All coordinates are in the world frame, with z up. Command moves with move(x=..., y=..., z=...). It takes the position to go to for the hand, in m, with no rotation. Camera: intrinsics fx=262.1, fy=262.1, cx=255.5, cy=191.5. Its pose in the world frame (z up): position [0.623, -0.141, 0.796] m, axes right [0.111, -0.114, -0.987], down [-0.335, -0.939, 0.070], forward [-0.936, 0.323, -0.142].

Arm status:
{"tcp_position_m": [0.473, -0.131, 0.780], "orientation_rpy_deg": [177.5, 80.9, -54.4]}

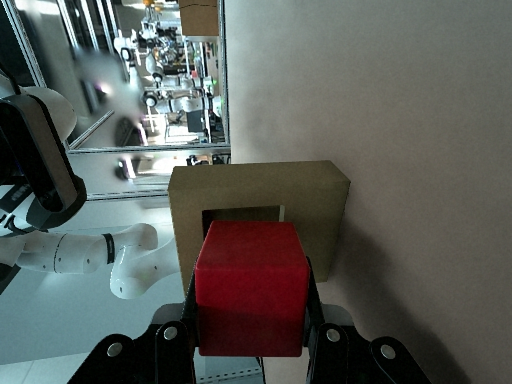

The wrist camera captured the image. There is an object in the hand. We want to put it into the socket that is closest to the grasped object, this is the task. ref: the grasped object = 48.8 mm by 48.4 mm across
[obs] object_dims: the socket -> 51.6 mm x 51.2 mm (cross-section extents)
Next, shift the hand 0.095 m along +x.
move(x=0.568, y=-0.131, z=0.780)
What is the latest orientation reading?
[177.5, 80.9, -54.4]
